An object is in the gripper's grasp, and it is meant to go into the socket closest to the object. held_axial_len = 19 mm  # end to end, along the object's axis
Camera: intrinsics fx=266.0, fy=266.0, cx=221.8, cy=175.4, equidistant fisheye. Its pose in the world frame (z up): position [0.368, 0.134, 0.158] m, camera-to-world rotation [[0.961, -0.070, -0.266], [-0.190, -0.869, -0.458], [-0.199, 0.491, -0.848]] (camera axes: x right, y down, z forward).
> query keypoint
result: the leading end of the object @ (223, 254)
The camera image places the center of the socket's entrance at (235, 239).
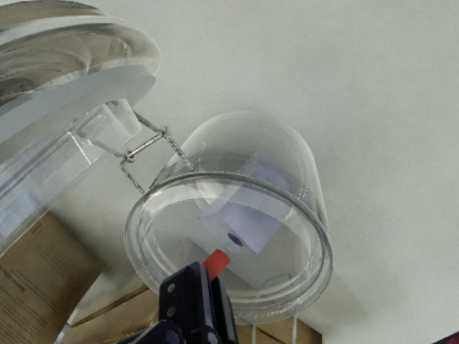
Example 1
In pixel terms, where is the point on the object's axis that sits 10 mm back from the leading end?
(210, 269)

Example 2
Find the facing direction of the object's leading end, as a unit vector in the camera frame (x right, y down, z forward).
[0.64, -0.65, 0.42]

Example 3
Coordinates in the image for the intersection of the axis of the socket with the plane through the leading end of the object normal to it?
(222, 255)

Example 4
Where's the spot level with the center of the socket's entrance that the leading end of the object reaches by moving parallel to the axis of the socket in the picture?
(236, 239)

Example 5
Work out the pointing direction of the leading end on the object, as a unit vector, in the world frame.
[0.54, 0.25, -0.80]

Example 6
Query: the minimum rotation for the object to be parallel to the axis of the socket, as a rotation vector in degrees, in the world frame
[0, 0, 0]

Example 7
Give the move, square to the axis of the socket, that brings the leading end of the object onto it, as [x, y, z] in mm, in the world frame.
[-1.3, -1.8, -1.4]
